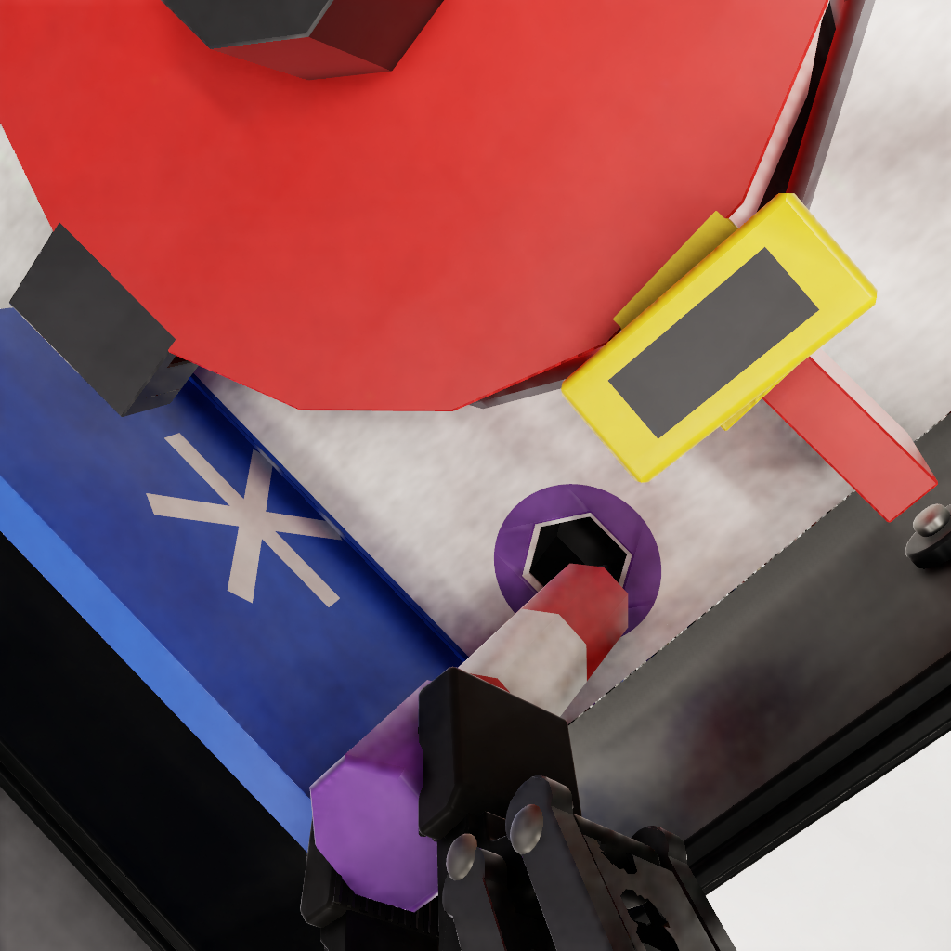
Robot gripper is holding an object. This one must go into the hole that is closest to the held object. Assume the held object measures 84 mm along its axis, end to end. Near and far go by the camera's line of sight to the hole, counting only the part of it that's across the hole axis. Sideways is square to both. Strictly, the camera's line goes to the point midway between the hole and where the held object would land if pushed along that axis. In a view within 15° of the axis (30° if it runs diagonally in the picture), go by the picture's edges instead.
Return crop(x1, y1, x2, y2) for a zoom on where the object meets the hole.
crop(450, 420, 750, 720)
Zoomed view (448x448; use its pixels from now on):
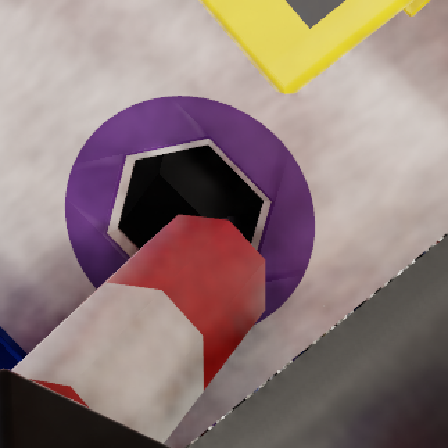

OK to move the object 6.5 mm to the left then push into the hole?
No. Tilt the object's rear end 7 deg to the right and 4 deg nearer to the camera, pivoting on its leading end. Then make that move, and guide it straight in.

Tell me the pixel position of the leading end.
(227, 251)

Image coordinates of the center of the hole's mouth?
(186, 219)

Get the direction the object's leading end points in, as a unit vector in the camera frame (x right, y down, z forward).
[0.43, -0.24, 0.87]

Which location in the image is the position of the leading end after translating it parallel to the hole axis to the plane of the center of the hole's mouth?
(228, 248)
